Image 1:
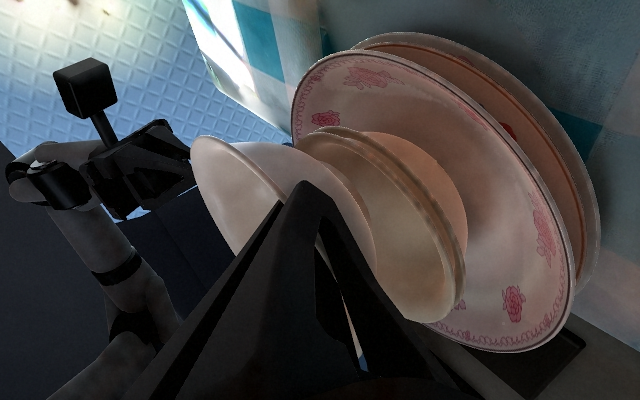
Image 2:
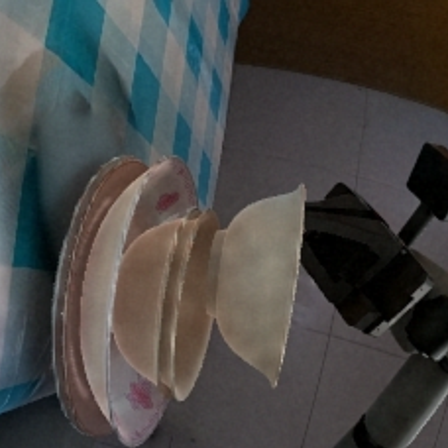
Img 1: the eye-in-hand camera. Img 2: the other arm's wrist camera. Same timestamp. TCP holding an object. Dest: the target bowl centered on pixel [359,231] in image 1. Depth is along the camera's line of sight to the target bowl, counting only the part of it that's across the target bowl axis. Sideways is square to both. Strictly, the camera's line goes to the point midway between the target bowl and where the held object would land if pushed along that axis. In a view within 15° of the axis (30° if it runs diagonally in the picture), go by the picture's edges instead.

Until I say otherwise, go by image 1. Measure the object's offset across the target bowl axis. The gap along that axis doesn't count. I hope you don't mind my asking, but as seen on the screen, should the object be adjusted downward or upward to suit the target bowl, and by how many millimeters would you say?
Downward, 18.9 mm
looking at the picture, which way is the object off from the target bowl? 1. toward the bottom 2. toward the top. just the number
2
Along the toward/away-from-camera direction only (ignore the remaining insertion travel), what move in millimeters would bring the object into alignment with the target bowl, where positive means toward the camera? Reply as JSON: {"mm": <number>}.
{"mm": -10.9}
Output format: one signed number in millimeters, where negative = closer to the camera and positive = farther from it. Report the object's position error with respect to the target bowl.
-10.9
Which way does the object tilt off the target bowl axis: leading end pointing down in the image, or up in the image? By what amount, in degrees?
Up, 0.9°
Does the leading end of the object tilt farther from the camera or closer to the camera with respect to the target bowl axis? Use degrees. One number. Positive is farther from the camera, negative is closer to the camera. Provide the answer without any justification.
+3.3
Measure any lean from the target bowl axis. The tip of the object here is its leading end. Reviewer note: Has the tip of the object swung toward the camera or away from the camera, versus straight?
The tip has swung 3.3° away from the camera.
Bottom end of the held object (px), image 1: (335, 203)
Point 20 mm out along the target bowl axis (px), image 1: (330, 254)
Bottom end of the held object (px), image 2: (213, 272)
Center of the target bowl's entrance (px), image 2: (199, 304)
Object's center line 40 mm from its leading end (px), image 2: (285, 285)
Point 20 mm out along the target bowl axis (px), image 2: (233, 311)
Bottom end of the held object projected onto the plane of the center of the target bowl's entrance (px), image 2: (202, 270)
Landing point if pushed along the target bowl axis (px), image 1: (344, 196)
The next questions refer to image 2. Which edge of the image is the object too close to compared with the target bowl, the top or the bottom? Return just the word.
top
